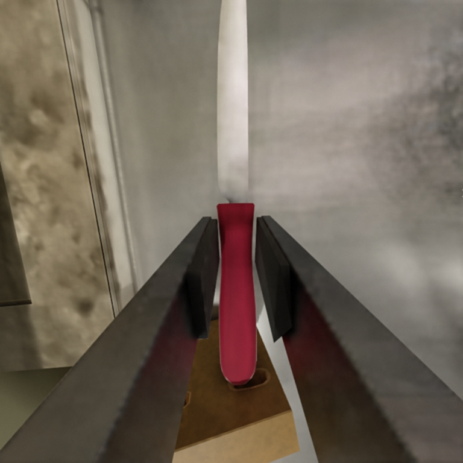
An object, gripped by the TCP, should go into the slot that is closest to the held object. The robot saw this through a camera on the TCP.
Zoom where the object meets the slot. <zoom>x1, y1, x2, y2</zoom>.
<zoom>140, 220, 330, 410</zoom>
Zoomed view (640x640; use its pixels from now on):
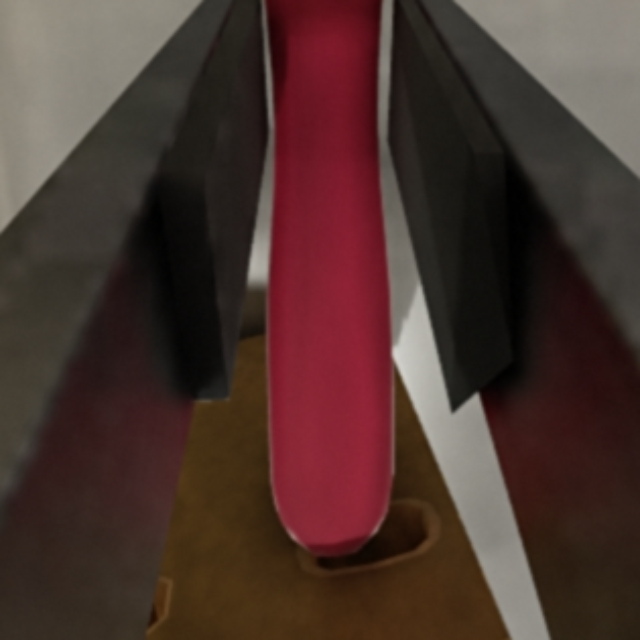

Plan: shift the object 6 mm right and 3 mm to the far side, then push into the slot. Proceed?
No. Swing the object's rear end 10 deg left and 6 deg to the far side, pivoting on its leading end. Then make that move, and guide it straight in.

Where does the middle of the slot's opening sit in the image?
(368, 535)

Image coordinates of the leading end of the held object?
(333, 542)

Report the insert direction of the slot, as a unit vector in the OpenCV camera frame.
[0.20, 0.98, 0.07]

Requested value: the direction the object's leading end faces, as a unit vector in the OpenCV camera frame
[0.02, 0.99, 0.15]

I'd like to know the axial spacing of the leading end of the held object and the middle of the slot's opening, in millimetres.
4 mm

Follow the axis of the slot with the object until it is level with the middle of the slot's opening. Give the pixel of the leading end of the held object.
(338, 564)

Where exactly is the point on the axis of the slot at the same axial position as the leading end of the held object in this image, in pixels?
(363, 514)

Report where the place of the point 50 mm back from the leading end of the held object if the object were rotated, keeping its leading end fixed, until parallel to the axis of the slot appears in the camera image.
(273, 263)
